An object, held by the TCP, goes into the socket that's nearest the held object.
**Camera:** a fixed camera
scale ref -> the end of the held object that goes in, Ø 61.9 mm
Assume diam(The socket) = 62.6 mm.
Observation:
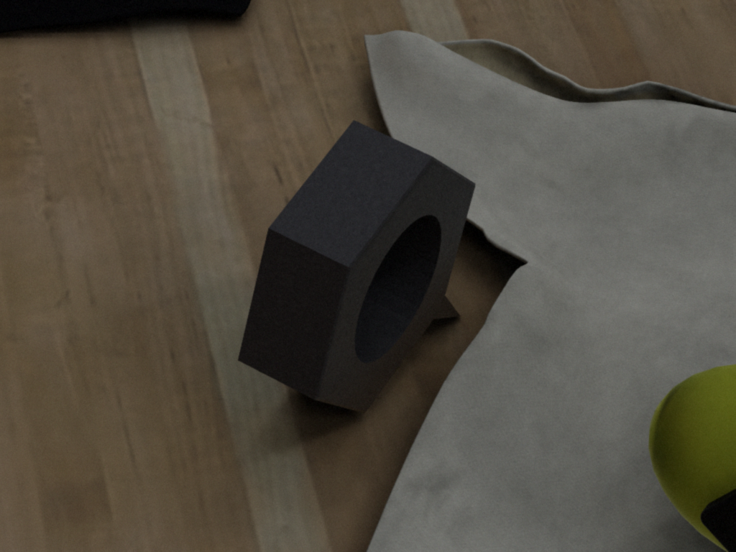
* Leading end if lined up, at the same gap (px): (655, 415)
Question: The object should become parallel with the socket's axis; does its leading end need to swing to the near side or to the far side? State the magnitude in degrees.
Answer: Near side, 3°
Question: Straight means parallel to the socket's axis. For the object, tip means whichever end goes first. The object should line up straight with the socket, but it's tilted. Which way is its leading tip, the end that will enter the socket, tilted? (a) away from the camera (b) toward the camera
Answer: a
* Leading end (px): (655, 415)
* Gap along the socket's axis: 112 mm
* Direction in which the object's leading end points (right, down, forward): [-0.85, -0.35, 0.40]
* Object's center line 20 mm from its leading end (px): (704, 435)
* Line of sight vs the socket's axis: 71°
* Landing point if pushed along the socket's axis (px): (398, 289)
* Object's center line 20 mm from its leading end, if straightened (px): (703, 438)
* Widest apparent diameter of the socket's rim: 163 px
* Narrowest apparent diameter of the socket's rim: 54 px
